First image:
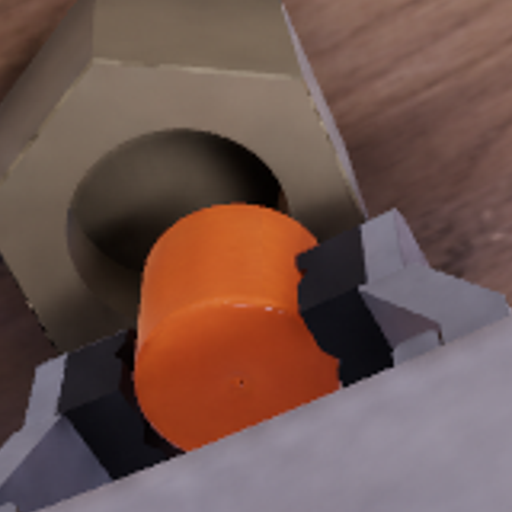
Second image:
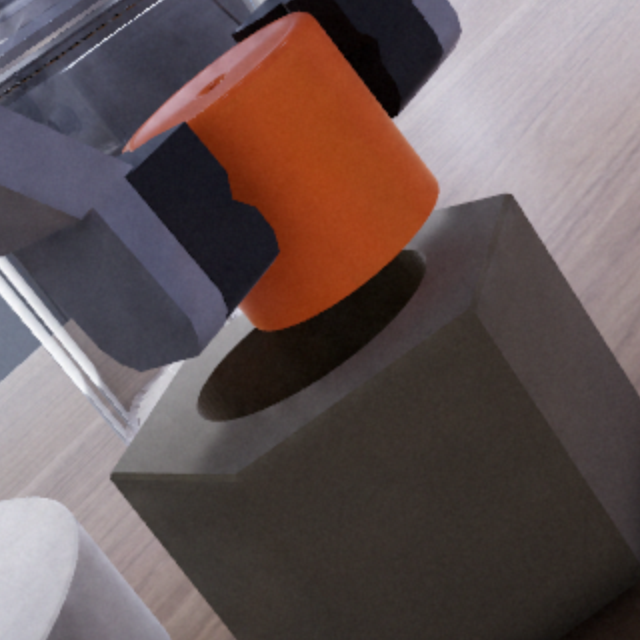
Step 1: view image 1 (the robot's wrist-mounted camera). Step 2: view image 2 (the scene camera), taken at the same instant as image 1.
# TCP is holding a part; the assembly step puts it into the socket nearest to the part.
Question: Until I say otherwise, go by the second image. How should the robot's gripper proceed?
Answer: Tilt the part's back end 4.1° to the right and 2.0° away from the viewer, pivoting on its leading end. Move the part 8.6 mm to the left and 4.1 mm away from the viewer. Then slide it straight in.
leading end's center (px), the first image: (237, 285)
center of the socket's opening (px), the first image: (178, 231)
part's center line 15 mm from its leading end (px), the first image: (237, 345)
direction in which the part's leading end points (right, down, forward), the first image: [-0.02, -0.37, 0.93]
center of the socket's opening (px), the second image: (309, 331)
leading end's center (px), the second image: (343, 251)
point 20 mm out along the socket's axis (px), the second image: (213, 194)
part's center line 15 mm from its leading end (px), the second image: (263, 149)
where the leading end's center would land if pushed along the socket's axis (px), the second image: (375, 298)
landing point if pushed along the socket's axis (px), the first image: (233, 261)
